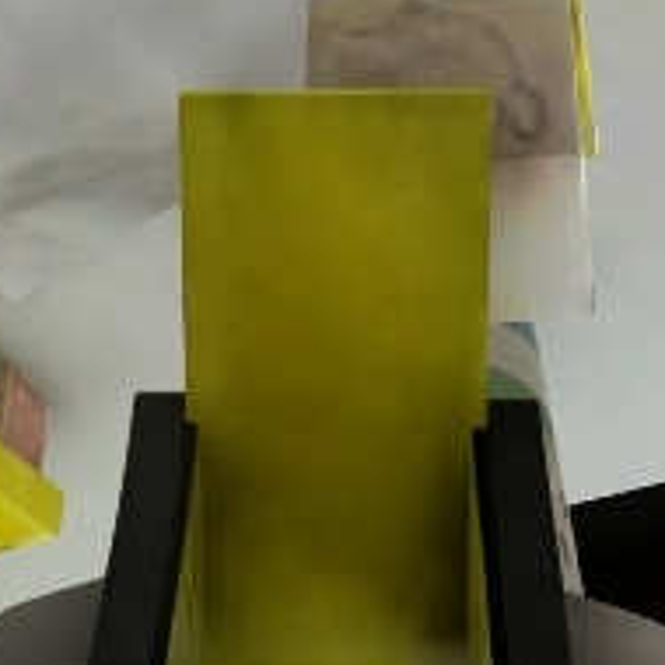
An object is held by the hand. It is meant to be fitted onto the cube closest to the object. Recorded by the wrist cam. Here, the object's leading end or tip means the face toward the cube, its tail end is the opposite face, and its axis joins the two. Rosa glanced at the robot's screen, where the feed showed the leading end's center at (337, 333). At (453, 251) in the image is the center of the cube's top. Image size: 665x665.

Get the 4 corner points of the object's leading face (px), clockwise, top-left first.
(178, 90), (491, 88), (468, 533), (214, 529)

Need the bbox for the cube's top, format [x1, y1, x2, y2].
[293, 150, 600, 338]

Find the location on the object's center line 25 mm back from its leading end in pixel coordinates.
(333, 511)

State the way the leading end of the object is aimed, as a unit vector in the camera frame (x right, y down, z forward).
[0.07, -0.61, 0.79]

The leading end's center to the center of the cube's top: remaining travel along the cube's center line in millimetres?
9.8 mm

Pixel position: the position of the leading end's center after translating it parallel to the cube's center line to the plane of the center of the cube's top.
(340, 258)

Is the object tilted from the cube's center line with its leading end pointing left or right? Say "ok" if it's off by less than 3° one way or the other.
ok

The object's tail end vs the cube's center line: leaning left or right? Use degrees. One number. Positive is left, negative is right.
-1

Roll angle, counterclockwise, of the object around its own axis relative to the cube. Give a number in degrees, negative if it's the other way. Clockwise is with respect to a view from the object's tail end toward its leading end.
-9

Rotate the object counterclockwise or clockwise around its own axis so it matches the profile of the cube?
counterclockwise

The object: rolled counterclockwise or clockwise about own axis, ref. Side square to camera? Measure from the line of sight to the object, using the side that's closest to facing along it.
counterclockwise

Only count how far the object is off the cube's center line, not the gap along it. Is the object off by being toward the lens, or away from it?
Away from the lens, 1.4 mm.

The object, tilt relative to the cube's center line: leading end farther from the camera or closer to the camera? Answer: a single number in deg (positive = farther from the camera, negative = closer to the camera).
14

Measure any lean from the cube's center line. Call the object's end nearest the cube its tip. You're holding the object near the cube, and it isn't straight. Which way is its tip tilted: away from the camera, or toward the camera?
away

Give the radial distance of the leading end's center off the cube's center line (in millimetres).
12.2 mm
